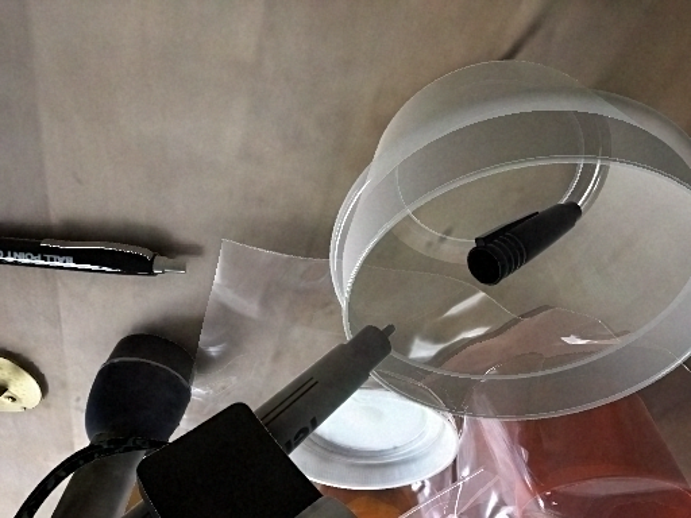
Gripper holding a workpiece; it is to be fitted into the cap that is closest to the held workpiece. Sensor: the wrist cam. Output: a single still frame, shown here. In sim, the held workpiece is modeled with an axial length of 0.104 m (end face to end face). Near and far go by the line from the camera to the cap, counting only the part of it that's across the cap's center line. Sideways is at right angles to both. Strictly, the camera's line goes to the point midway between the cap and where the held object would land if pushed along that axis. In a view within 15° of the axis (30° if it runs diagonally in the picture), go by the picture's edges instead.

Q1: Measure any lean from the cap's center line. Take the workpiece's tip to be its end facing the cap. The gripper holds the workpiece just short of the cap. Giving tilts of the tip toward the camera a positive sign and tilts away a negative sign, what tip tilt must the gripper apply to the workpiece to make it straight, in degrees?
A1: +4°

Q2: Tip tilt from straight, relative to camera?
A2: 4° away from the camera.

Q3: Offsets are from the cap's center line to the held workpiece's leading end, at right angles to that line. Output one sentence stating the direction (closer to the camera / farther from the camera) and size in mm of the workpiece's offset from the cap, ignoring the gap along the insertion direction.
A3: The workpiece is 3 mm farther from the camera.

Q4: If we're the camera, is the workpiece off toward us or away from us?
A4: away from us
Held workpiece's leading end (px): (393, 326)
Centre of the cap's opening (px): (483, 266)
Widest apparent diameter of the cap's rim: 38 px
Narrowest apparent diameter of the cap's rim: 28 px
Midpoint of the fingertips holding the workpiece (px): (197, 464)
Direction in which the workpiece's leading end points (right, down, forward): [0.65, -0.43, 0.62]
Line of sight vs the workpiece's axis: 52 degrees
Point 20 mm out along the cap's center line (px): (439, 294)
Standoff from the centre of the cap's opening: 36 mm
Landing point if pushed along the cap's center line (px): (478, 272)
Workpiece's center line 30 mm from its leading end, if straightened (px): (299, 385)
